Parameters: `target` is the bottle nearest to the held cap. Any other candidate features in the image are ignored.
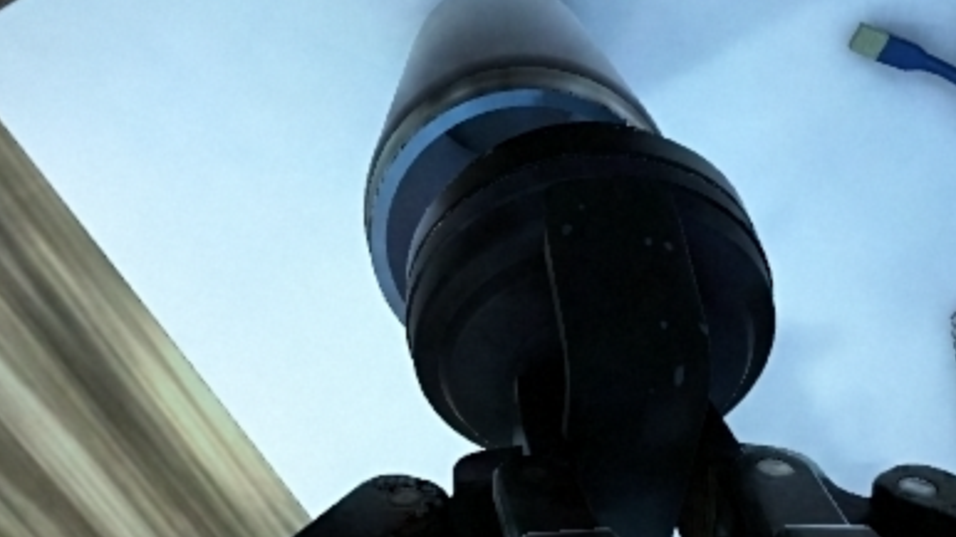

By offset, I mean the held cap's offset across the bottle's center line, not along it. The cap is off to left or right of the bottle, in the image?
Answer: Right
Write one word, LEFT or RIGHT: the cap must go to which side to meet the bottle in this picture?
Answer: LEFT
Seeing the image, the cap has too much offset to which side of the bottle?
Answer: The right
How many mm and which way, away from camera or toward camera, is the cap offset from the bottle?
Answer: 2.3 mm toward the camera.
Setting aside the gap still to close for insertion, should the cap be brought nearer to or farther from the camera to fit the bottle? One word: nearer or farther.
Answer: farther
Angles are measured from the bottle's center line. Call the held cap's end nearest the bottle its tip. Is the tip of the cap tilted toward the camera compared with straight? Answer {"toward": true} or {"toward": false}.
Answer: {"toward": true}
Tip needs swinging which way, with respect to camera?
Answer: Away from the camera.
